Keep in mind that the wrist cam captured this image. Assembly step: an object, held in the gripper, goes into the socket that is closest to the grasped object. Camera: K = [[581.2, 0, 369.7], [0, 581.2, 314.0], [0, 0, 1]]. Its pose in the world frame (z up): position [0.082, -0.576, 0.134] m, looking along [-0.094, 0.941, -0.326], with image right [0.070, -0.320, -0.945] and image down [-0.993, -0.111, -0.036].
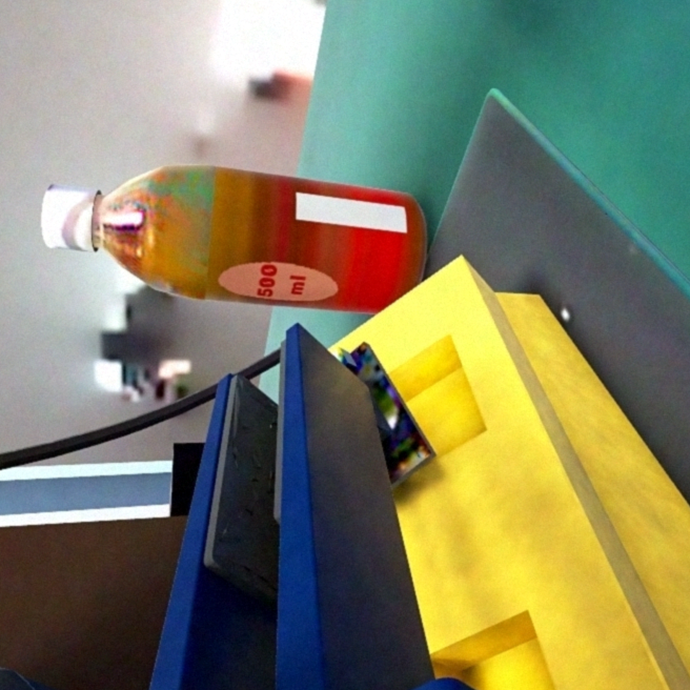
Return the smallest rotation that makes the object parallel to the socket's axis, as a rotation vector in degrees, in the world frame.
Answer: [-13, 7, 11]
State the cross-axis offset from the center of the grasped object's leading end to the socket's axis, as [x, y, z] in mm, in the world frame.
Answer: [14.6, 4.0, -8.7]
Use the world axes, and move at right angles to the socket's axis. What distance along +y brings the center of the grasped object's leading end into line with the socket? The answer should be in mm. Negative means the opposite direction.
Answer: 4.0
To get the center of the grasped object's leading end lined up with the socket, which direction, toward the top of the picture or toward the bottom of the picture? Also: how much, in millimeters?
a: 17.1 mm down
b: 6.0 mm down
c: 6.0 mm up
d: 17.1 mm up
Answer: d
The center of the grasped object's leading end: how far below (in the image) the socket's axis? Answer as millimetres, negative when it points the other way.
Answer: 17.1
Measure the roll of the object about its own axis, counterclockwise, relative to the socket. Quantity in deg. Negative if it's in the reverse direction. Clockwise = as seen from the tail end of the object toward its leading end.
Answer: 8
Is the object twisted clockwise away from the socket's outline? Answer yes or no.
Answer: No
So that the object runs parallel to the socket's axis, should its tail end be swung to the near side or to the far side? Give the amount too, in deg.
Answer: 17° to the far side
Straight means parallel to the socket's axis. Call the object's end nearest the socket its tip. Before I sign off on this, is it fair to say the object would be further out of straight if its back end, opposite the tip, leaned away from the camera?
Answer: No
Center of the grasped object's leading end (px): (348, 438)
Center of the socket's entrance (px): (413, 410)
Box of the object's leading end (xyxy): [275, 344, 436, 541]
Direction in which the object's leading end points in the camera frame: [0.51, 0.33, 0.79]
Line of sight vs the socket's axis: 46°
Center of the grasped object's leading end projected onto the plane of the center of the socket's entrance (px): (387, 464)
